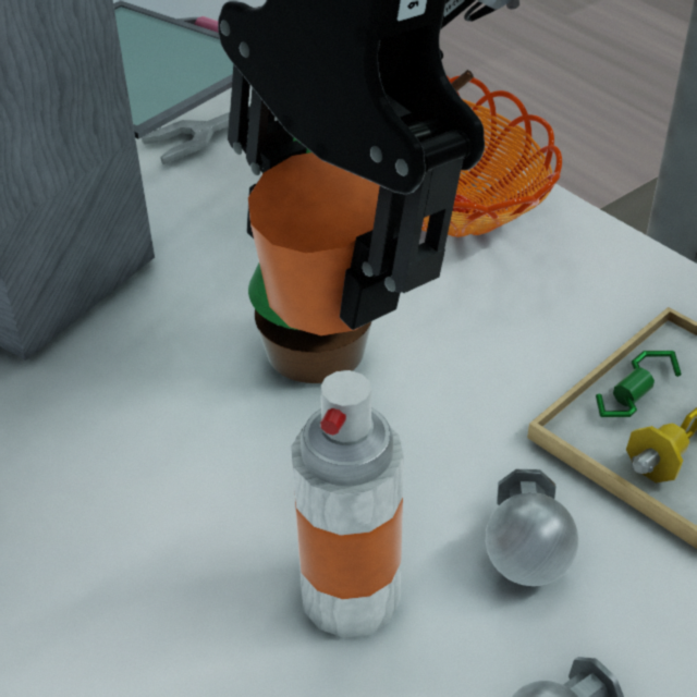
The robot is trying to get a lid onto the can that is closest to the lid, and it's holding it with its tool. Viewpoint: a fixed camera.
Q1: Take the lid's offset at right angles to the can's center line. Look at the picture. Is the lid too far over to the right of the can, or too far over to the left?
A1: left
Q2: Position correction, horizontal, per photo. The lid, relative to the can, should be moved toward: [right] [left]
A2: Right
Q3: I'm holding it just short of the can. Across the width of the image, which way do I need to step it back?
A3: To the right.
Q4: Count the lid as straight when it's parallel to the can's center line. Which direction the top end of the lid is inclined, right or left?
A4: It is inclined to the left.
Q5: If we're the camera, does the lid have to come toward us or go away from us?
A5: away from us
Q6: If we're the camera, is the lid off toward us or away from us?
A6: toward us
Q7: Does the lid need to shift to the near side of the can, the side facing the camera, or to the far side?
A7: far
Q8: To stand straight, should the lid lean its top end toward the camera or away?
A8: away
